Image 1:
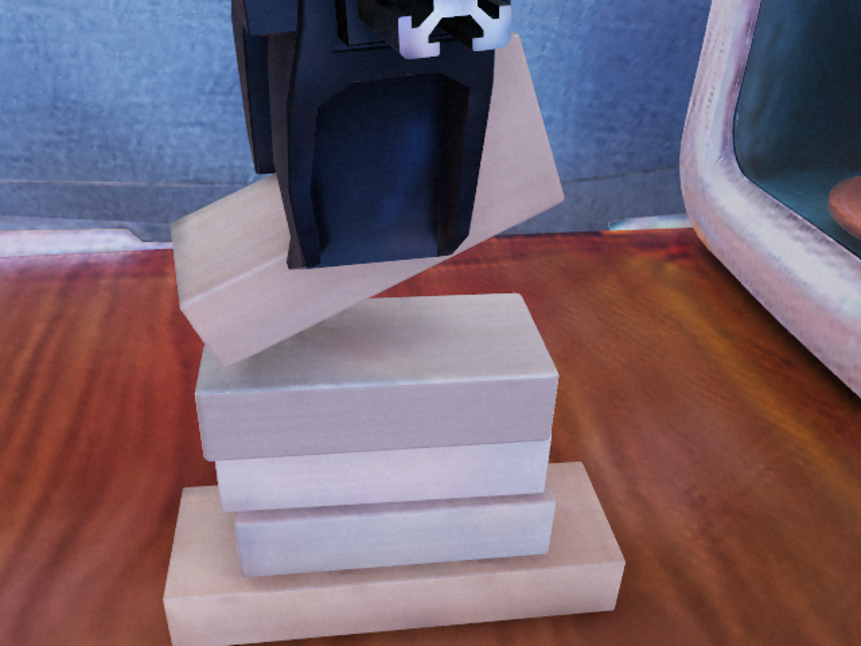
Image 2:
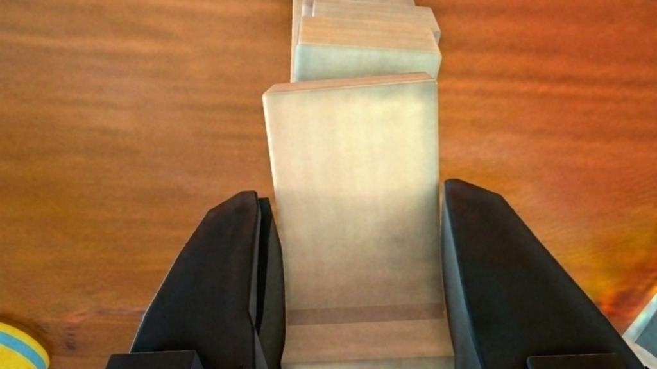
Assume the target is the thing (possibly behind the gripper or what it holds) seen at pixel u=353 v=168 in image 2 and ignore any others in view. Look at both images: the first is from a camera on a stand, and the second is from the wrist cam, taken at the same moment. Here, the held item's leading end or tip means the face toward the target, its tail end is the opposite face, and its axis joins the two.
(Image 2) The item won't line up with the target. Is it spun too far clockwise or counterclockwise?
It's spun 10.2° too far counterclockwise.
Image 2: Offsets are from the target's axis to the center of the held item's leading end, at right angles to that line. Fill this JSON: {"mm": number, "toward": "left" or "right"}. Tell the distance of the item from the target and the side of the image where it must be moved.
{"mm": 0.8, "toward": "left"}
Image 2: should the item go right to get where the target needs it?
no
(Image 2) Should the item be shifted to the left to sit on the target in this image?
Yes
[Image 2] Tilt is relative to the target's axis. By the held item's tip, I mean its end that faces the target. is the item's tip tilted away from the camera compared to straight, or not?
yes
